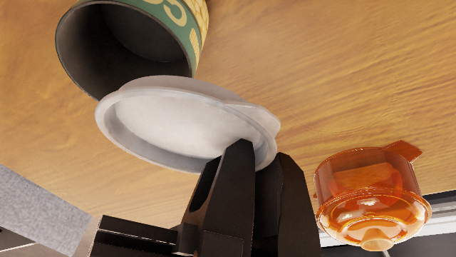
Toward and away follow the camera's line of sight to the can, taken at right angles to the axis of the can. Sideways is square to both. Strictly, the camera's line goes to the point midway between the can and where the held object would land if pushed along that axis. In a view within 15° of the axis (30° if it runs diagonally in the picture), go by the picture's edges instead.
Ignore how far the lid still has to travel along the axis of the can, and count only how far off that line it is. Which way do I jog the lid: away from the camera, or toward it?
away

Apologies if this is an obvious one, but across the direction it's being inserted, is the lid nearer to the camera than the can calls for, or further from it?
nearer

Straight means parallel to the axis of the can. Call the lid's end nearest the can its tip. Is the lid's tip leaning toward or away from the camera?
It's leaning toward the camera.

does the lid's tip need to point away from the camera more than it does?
yes

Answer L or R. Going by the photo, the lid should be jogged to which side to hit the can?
L

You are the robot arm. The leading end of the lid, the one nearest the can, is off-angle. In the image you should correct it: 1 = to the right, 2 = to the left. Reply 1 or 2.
1

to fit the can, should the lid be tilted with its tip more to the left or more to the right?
right

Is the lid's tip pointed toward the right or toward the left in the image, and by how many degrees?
Toward the left, 3°
